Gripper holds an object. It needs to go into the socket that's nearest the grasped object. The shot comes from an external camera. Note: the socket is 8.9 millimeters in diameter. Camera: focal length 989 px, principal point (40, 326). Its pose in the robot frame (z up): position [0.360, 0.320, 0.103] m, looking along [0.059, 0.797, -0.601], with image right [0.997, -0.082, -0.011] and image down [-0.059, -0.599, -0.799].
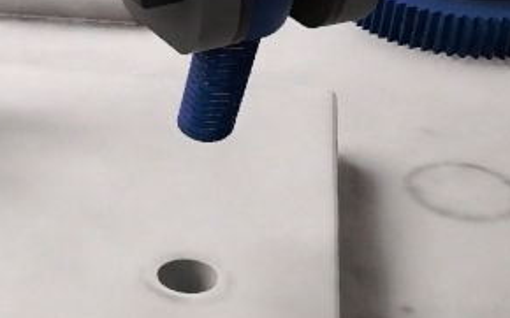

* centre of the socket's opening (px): (188, 275)
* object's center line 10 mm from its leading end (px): (219, 70)
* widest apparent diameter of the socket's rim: 61 px
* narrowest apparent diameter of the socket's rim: 34 px
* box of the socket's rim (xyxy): [157, 258, 218, 292]
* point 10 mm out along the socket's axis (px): (193, 217)
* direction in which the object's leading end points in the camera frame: [-0.07, 0.57, 0.82]
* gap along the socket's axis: 20.2 mm
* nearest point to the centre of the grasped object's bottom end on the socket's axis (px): (199, 152)
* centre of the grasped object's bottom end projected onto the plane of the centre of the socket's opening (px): (193, 243)
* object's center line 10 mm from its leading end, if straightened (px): (211, 57)
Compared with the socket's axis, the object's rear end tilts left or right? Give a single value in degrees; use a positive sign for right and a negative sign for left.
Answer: 7
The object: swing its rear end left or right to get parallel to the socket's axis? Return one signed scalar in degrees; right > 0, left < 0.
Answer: -7
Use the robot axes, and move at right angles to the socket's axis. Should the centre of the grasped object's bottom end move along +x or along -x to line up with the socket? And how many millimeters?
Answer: 2.5 mm -x
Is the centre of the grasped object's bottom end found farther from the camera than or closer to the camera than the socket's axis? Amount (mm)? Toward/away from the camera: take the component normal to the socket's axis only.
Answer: 8.9 mm farther
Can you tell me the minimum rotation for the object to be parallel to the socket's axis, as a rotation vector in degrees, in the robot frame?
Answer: [-18, -3, 0]
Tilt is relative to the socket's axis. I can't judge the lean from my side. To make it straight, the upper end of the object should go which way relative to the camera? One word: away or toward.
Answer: away
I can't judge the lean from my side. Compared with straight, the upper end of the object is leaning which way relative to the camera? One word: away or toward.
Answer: toward
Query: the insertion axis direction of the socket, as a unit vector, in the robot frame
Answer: [0.00, 0.00, -1.00]
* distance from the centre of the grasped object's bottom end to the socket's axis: 8.9 mm
